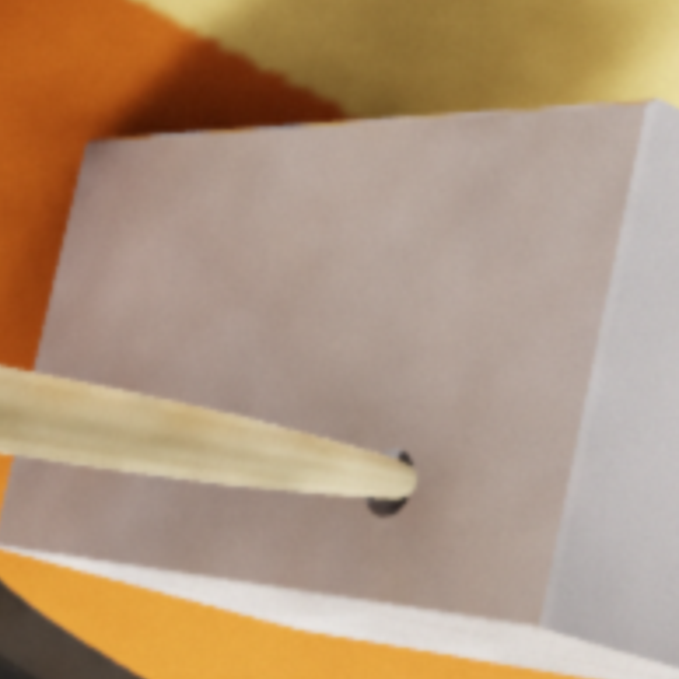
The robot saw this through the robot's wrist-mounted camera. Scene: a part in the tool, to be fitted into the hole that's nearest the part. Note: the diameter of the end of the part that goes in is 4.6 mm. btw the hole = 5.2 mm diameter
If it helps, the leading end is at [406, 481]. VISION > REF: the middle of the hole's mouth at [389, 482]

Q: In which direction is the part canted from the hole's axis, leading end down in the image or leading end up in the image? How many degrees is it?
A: 5.3° up
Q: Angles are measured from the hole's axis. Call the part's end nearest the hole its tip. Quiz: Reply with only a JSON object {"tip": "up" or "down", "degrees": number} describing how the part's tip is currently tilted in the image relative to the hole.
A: {"tip": "up", "degrees": 5.3}
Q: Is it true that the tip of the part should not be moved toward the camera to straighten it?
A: No
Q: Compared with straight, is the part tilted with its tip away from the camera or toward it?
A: It's tilted with its tip away from the camera.
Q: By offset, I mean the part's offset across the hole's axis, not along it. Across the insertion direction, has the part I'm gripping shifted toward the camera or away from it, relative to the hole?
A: It has shifted toward the camera.
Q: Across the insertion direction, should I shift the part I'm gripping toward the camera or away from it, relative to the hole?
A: I should shift it away from the camera.
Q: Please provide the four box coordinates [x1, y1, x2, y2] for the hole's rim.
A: [364, 448, 414, 517]
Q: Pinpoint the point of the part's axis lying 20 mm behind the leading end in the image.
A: [219, 449]
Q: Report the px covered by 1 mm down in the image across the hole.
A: 13.4
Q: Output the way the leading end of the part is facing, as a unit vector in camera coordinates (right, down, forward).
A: [0.71, 0.13, 0.69]
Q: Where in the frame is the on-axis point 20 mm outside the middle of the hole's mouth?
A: [185, 417]
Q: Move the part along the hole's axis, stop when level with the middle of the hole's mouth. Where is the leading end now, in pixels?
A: [434, 490]
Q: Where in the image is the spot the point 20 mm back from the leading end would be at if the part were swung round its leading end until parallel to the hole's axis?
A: [197, 413]
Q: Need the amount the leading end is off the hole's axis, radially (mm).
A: 5.0
